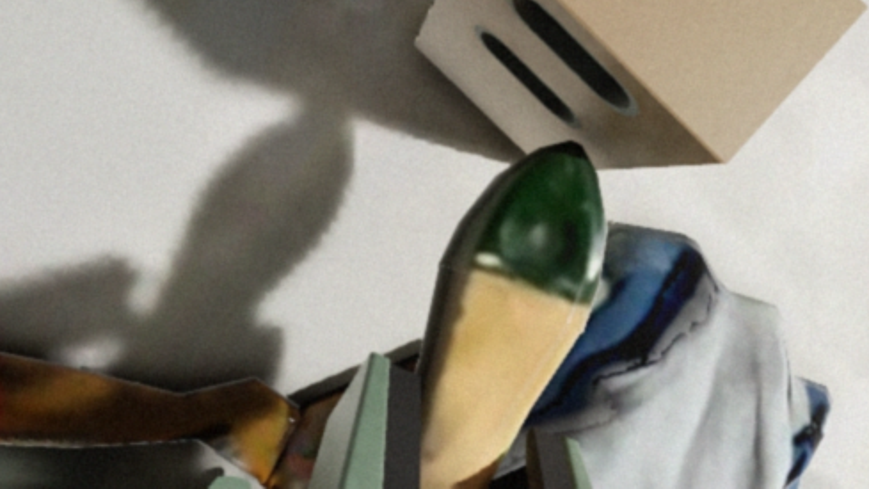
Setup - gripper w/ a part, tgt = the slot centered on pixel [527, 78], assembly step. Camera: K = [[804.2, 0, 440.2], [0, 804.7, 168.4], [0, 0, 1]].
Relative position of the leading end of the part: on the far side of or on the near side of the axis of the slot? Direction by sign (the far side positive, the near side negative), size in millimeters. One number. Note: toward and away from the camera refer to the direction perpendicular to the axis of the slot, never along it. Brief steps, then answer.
Leading end at (574, 144), slot at (527, 78)
Gap along the axis ≈ 2.6 mm
Pushed straight in, it lands at (582, 136)
Its miss has a component of 5.9 px to the far side
Scale that way ≈ 1.0 px/mm
Offset = 5.9 / 1.0 = 5.9 mm
=> 5.9
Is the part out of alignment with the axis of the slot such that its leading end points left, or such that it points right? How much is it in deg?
Left, 19°
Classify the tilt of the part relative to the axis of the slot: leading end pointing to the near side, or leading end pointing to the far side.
Far side
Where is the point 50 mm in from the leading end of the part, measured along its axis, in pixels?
(494, 334)
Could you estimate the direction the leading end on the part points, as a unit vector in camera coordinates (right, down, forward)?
[0.41, -0.89, 0.22]
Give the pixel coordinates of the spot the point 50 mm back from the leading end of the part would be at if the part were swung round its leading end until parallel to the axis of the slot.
(434, 294)
